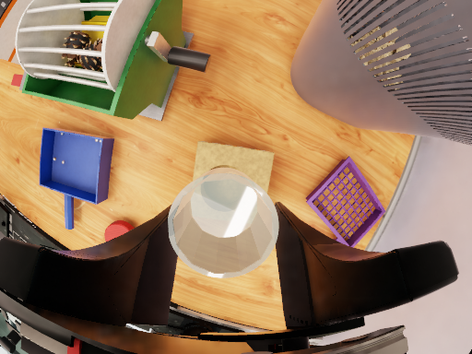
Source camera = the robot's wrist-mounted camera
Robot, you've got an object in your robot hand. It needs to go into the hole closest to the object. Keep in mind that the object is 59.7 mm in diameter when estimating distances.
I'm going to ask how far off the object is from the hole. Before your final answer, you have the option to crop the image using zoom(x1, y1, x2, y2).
zoom(150, 100, 340, 290)
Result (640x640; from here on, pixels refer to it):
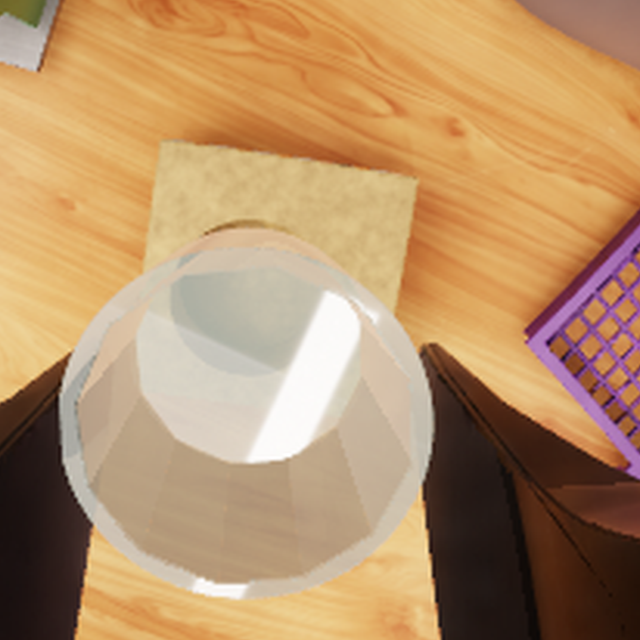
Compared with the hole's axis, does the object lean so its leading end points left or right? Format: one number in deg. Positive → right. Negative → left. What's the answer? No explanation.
+1
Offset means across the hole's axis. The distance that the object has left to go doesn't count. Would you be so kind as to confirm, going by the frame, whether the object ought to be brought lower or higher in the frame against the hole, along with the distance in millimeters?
Lower, 11.5 mm
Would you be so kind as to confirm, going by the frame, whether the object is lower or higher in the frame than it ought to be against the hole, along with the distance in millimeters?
Higher, 11.5 mm
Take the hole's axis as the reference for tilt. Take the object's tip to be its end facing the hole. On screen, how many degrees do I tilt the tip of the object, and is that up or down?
4°, up
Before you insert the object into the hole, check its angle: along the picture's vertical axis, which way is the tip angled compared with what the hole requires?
Down
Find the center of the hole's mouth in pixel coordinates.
(250, 299)
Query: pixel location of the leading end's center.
(249, 349)
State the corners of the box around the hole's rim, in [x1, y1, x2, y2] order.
[169, 219, 330, 375]
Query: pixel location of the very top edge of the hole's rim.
(249, 219)
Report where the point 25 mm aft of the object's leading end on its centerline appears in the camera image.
(247, 374)
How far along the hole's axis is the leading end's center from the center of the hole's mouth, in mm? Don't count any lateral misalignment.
Hard to tell from nearly end-on: roughly 97 to 126 mm. A look from the side would help.
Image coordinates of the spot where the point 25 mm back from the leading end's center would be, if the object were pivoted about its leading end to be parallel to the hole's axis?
(249, 383)
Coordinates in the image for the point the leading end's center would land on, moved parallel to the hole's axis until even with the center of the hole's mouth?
(248, 271)
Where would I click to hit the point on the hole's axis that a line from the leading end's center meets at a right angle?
(251, 393)
